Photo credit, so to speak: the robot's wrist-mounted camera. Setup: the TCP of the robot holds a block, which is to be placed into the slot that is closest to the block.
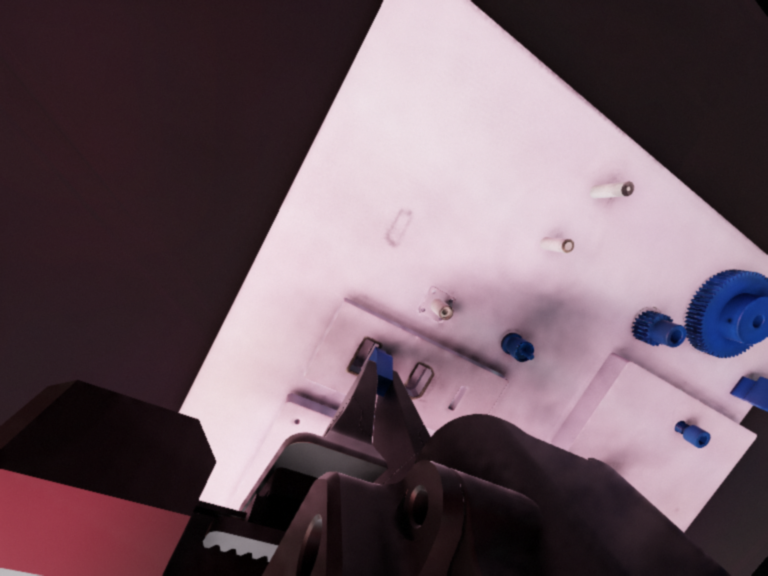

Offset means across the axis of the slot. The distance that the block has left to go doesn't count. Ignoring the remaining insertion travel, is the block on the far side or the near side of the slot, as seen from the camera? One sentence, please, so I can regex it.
It is on the far side.

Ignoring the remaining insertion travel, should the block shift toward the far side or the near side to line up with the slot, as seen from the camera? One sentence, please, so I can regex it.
It should shift toward the near side.

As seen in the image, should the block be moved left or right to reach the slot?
Left

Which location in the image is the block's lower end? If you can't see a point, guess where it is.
(372, 362)

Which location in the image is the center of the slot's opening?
(364, 357)

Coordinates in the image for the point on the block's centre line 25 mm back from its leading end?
(379, 384)

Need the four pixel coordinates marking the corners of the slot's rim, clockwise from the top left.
(366, 338), (379, 345), (362, 375), (348, 369)

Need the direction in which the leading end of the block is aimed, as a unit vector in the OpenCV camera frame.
[-0.17, -0.20, 0.96]

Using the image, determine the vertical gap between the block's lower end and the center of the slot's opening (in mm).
1 mm

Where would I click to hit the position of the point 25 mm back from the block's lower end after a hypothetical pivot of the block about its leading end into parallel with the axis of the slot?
(379, 384)

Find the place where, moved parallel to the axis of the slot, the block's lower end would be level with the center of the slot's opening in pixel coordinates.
(372, 361)
